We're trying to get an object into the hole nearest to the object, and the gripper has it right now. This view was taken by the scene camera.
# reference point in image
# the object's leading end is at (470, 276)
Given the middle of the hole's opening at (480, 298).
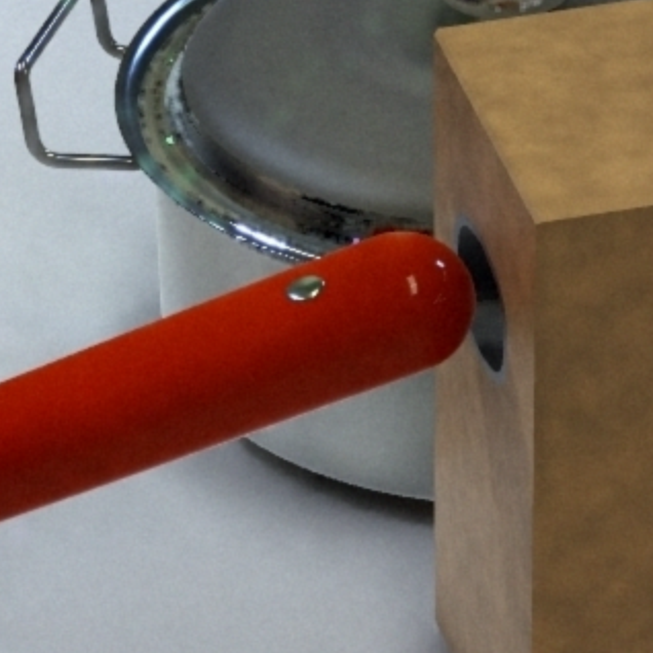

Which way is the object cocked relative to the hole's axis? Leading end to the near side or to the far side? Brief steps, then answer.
If it were straight, the object would be seen about 77° from end-on
It's seen about 85° from end-on
Its tail end leans 85 - 77 = 8° to the far side, so its leading end points to the near side
Answer: Near side
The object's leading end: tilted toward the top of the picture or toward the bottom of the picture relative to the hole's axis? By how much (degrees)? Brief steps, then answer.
Leading end at (470, 276)
50 mm back along its center line: (59, 432)
If it were straight, that would be at (40, 342)
The difference has a component of 92.3 px toward the bottom of the picture
At about 8.87 px/mm, that's 92.3 / 8.87 = 10.4 mm
Its tail end leans asin(10.4 / 50) = 12° that way, so its leading end points toward the top of the picture
Answer: 12° up
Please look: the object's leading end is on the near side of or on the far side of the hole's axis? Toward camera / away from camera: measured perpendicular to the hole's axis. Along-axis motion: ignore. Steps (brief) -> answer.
Leading end at (470, 276), hole at (480, 298)
Gap along the axis ≈ 1.4 mm
Pushed straight in, it lands at (482, 274)
Its miss has a component of 5.3 px to the near side
Scale that way ≈ 2.02 px/mm
Offset = 5.3 / 2.02 = 2.6 mm
Answer: Near side
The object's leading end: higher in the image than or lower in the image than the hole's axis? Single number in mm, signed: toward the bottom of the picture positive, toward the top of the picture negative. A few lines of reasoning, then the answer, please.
Leading end at (470, 276), hole at (480, 298)
Gap along the axis ≈ 1.4 mm
Pushed straight in, it lands at (482, 274)
Its miss has a component of 23.3 px toward the top of the picture
Scale that way ≈ 8.78 px/mm
Offset = 23.3 / 8.78 = 2.7 mm
Answer: -2.7
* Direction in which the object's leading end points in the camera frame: [0.93, -0.35, 0.03]
